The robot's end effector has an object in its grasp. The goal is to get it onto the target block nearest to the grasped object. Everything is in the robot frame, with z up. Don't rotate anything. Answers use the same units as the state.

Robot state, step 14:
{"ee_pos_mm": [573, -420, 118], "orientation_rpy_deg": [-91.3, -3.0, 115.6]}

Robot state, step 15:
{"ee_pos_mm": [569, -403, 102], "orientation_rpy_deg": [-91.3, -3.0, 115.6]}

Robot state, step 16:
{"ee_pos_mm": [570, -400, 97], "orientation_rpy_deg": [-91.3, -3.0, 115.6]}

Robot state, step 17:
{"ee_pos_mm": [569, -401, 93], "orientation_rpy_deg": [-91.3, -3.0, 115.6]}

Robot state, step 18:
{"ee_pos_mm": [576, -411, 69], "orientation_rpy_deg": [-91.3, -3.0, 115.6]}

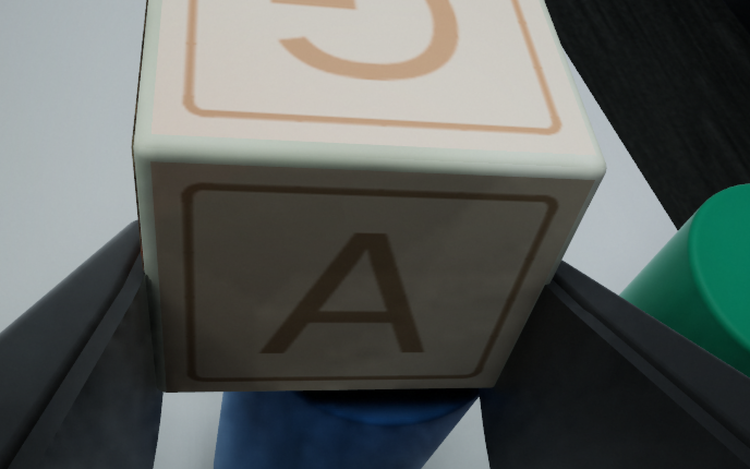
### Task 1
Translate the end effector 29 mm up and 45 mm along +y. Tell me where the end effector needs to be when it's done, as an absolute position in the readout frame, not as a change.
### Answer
[576, -366, 98]
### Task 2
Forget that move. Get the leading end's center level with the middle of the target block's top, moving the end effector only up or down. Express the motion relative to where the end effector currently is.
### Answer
[0, 0, -4]
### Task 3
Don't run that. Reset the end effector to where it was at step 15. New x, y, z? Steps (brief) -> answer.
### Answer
Now at [576, -411, 69]
Move by [-7, 8, 33]
x: 576 - 7 = 569
y: -411 + 8 = -403
z: 69 + 33 = 102
So: [569, -403, 102]
